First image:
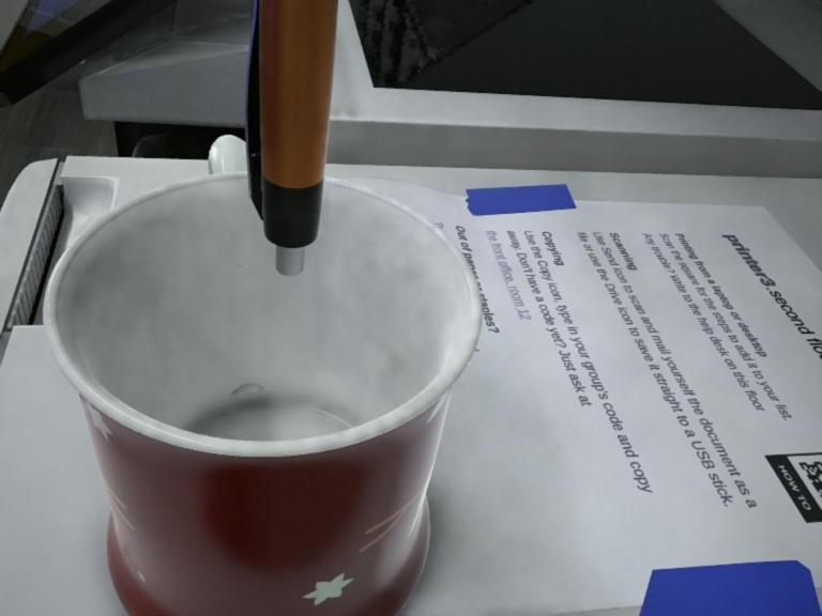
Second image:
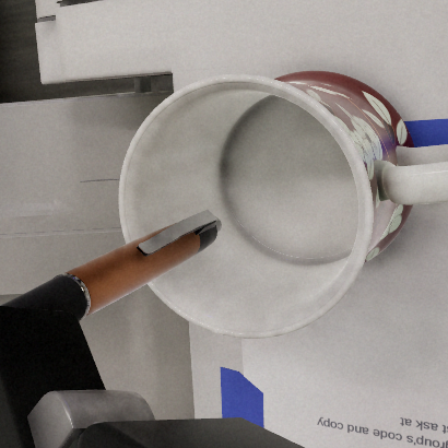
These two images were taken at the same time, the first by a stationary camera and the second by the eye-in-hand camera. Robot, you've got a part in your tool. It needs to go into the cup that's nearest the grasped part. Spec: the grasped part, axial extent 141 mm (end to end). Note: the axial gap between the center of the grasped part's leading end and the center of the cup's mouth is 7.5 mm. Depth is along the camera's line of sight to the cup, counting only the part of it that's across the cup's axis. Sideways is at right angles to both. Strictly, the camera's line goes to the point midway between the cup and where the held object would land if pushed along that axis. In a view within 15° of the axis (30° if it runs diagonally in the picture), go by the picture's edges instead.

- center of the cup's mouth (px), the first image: [271, 282]
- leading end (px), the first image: [289, 268]
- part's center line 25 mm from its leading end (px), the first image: [293, 165]
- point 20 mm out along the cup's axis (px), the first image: [272, 207]
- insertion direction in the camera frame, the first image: [-0.14, 0.74, 0.65]
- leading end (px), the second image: [214, 224]
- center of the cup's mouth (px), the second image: [233, 210]
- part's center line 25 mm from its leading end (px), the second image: [181, 241]
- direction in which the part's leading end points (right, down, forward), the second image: [0.52, -0.23, 0.82]
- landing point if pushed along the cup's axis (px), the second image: [222, 219]
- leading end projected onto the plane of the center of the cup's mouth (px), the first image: [288, 295]
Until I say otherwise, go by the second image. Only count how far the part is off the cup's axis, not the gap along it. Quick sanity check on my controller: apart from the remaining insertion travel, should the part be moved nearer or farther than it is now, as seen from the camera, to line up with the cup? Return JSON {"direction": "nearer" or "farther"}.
{"direction": "nearer"}
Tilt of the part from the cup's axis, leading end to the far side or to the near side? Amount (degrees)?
0°
